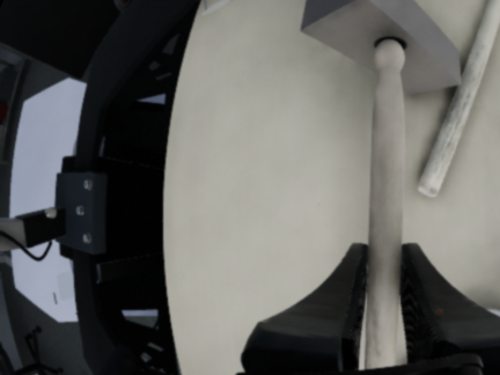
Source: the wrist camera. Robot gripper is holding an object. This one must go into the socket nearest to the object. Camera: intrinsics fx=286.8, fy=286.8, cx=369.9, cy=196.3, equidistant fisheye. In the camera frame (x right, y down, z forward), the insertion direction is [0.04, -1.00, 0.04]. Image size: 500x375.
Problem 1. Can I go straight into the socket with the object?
Not yet. Shift the object 1 mm right and 7 mm to the far side. Then slide it straight in.
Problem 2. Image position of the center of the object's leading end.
[389, 41]
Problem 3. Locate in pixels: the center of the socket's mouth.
[390, 45]
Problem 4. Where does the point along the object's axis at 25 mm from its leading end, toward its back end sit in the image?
[388, 85]
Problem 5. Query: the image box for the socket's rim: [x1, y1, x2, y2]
[375, 37, 405, 52]
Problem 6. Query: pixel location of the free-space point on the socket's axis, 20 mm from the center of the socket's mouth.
[389, 78]
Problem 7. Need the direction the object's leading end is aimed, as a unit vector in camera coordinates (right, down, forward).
[0.03, -1.00, 0.04]
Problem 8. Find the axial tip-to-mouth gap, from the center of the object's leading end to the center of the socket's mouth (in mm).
2
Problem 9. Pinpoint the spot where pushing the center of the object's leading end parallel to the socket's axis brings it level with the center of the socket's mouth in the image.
[389, 37]
